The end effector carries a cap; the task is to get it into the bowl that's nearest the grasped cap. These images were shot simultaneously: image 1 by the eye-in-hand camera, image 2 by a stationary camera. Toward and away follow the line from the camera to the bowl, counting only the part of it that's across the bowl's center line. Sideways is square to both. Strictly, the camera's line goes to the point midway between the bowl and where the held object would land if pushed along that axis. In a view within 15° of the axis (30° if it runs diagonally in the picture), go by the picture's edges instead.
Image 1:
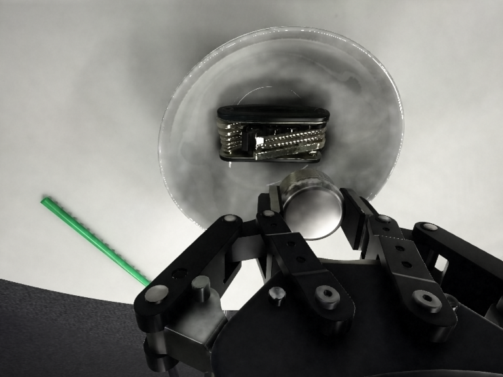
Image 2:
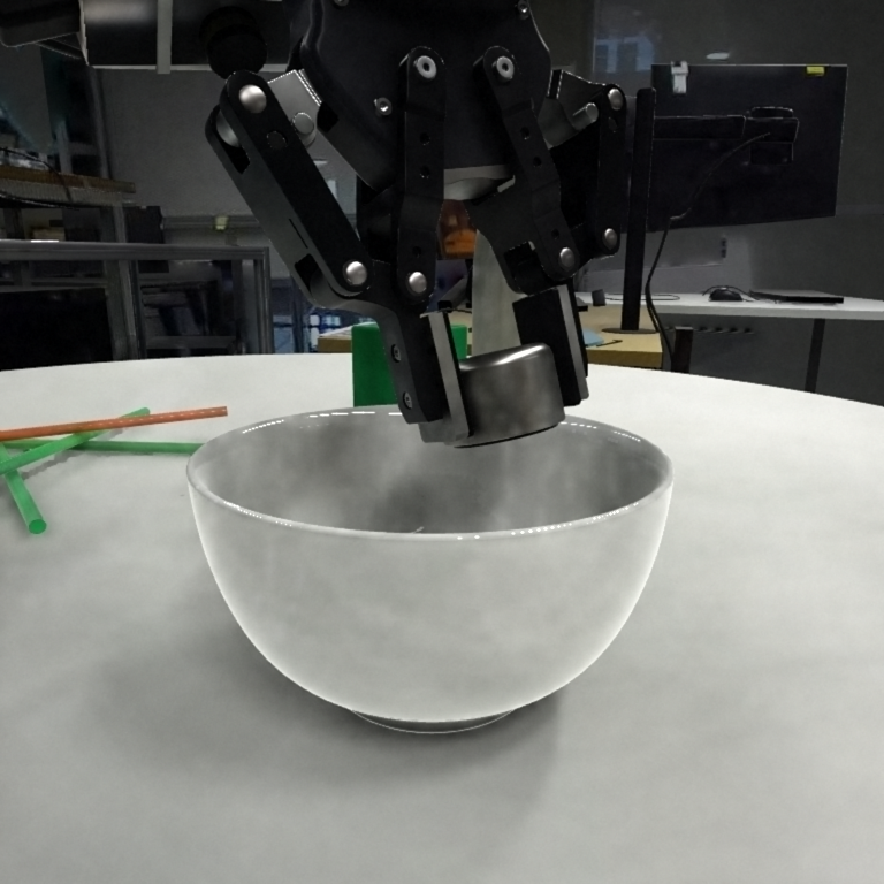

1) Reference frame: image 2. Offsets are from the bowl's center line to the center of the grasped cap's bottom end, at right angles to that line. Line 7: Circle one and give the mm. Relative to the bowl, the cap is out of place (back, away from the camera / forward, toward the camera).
Forward, toward the camera, 6.7 mm

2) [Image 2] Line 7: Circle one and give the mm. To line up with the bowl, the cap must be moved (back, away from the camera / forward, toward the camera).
Back, away from the camera, 6.7 mm

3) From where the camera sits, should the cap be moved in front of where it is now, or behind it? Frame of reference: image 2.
behind

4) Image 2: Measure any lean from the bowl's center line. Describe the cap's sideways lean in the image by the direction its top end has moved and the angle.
Left, 13°

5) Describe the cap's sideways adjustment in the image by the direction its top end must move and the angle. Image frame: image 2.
Right, 13°

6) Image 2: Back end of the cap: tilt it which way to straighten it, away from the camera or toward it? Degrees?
Toward the camera, 8°

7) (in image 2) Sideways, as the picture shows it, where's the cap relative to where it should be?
Too far right
